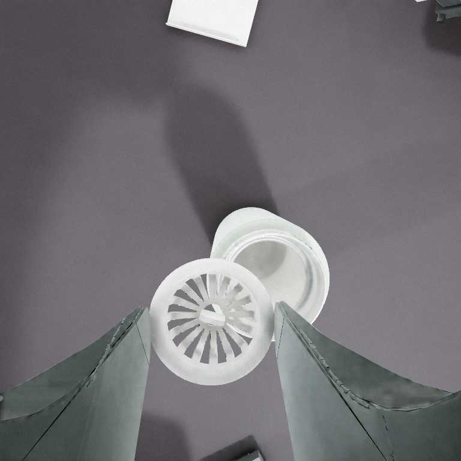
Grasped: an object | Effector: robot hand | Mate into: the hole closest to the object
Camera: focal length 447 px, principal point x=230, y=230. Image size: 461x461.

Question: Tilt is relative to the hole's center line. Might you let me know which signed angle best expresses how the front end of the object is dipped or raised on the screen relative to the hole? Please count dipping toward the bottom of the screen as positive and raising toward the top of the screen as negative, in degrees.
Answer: +8°
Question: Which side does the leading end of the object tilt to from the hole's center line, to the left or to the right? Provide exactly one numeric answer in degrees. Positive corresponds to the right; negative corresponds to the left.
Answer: 0
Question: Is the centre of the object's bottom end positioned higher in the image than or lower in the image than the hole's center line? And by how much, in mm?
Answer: 2.1 mm lower
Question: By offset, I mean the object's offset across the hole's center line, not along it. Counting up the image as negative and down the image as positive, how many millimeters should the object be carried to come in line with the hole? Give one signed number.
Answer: -2.1 mm
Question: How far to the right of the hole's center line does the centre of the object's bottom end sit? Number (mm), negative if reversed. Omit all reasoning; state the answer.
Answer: -25.6
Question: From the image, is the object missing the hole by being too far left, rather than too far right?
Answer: Yes
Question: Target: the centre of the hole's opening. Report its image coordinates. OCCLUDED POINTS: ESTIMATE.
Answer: x=271, y=287
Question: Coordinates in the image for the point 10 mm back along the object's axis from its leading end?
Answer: x=212, y=318
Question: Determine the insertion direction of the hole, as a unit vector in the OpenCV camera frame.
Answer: [-0.01, -0.09, 1.00]
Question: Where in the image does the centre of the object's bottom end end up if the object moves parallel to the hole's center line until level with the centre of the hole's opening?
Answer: x=215, y=292
